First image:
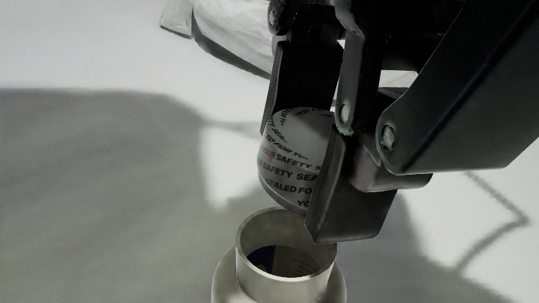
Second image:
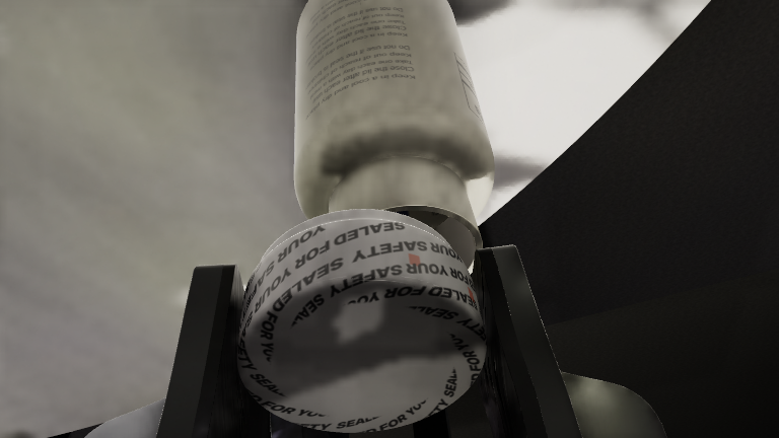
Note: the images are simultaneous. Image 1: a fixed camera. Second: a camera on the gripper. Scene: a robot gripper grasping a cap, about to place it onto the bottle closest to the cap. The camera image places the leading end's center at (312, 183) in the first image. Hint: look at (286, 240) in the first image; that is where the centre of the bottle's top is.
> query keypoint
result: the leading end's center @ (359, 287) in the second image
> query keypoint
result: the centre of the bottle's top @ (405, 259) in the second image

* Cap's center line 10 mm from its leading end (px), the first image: (321, 158)
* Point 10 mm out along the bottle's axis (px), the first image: (290, 217)
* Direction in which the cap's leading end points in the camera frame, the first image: [-0.23, 0.81, 0.54]
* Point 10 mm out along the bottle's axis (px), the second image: (410, 299)
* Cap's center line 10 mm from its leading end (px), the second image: (362, 330)
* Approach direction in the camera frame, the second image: [-0.08, -0.75, 0.66]
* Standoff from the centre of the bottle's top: 14.0 mm
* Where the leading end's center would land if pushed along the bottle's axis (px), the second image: (355, 228)
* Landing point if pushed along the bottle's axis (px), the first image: (306, 214)
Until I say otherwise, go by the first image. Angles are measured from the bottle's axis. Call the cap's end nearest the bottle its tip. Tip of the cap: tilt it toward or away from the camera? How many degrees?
Away, 3.6°
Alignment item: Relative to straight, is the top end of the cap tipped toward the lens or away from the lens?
The top end is tipped 3.6° away from the lens.
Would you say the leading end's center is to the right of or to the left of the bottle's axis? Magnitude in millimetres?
Right, 5.1 mm
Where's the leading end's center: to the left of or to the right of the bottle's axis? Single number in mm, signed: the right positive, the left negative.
5.1
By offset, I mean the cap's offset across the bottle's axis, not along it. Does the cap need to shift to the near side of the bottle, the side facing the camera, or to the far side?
near
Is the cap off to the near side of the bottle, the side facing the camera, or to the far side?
far
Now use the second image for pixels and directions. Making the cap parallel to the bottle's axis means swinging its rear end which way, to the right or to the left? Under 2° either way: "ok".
ok
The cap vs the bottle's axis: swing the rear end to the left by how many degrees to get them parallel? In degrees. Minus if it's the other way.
0.8
